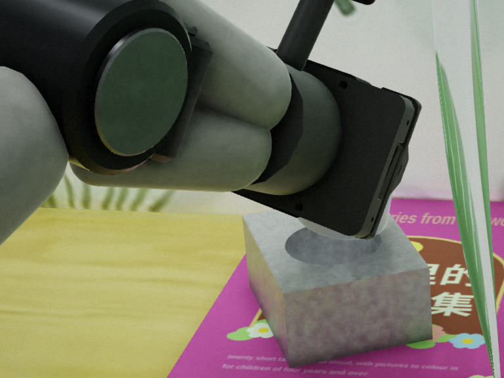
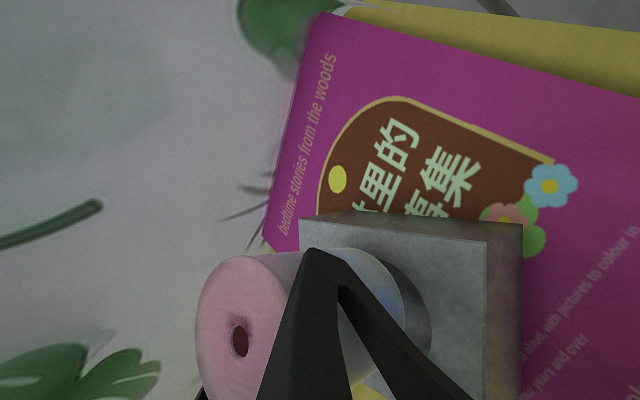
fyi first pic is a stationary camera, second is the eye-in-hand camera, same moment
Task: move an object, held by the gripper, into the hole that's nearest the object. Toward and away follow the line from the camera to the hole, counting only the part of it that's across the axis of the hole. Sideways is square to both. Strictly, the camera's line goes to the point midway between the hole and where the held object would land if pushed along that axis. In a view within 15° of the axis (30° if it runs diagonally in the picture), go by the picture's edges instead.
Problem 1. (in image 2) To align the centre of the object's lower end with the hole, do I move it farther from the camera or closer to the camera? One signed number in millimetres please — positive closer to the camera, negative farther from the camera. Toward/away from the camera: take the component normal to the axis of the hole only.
0

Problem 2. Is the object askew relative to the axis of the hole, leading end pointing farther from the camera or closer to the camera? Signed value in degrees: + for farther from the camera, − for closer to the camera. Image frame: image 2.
12
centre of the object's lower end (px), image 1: [339, 216]
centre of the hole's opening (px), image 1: [333, 242]
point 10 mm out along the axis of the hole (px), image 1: [331, 224]
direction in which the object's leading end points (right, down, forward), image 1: [-0.12, 0.87, 0.49]
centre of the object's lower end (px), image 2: [350, 307]
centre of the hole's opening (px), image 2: [377, 314]
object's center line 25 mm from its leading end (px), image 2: [310, 319]
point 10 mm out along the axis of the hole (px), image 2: [362, 322]
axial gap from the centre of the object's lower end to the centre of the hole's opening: 12 mm
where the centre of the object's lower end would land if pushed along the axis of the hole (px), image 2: [368, 298]
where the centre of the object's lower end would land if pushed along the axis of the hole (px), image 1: [341, 236]

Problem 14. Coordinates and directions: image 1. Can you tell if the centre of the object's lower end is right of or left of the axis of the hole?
right

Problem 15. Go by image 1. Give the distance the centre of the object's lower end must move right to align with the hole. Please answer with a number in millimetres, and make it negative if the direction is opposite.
-4
